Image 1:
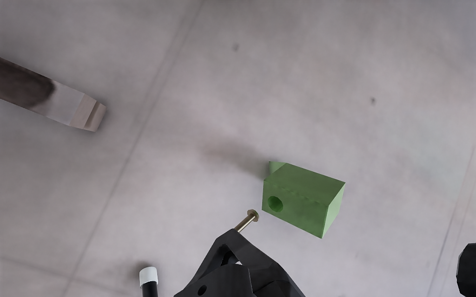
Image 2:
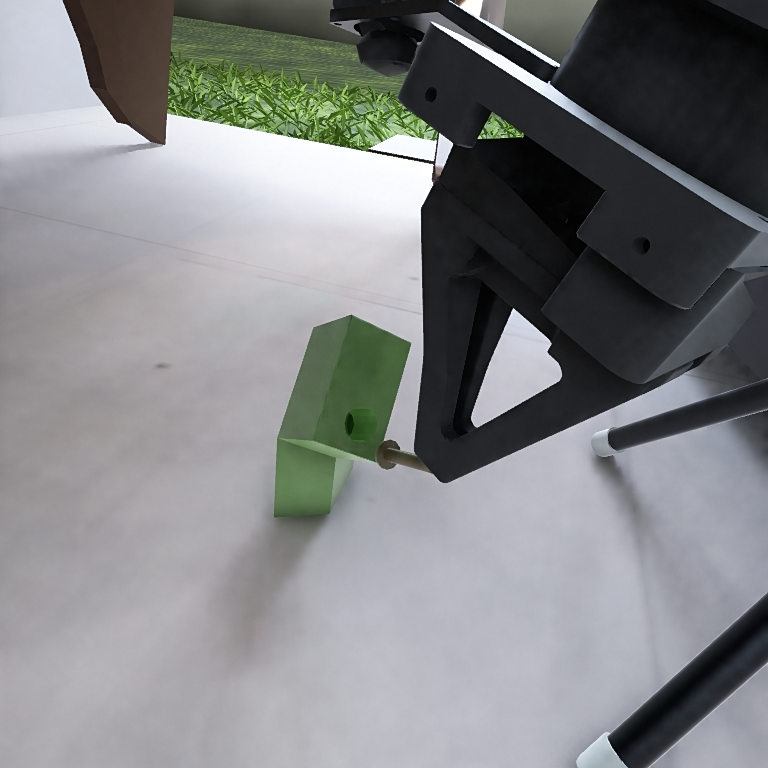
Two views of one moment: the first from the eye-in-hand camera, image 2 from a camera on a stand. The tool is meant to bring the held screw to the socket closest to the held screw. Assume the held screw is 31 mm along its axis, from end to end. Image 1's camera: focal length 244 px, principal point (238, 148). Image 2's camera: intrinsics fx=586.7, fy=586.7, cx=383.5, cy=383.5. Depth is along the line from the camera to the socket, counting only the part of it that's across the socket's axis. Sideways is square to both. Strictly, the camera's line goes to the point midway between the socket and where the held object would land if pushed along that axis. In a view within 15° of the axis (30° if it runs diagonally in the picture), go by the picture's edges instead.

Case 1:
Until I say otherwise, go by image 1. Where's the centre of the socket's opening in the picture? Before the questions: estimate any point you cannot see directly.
(275, 204)
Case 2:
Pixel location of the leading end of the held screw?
(255, 213)
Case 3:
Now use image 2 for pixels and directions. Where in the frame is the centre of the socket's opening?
(361, 424)
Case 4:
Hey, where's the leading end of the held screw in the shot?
(383, 453)
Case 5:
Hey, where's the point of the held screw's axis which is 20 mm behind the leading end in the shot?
(420, 462)
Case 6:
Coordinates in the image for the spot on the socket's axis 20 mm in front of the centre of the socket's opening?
(389, 424)
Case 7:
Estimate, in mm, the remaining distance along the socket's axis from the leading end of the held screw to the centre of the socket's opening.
12.8 mm
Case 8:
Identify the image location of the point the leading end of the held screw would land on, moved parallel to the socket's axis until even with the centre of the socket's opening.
(365, 451)
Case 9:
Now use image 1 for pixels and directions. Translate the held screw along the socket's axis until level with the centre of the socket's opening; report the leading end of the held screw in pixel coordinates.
(264, 205)
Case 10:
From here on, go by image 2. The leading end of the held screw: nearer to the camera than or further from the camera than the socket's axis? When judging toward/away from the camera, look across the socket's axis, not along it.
Further
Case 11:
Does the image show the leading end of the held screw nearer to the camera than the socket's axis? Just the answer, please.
No
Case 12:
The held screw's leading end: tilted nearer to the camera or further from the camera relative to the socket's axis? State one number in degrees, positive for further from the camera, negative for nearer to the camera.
-6
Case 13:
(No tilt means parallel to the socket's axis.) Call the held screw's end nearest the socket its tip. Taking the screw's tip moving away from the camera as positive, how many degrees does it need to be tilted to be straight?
6°
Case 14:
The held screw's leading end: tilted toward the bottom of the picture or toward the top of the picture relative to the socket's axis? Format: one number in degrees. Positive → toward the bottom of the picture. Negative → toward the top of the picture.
-5
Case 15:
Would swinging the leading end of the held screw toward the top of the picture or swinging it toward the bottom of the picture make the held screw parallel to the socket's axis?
Down
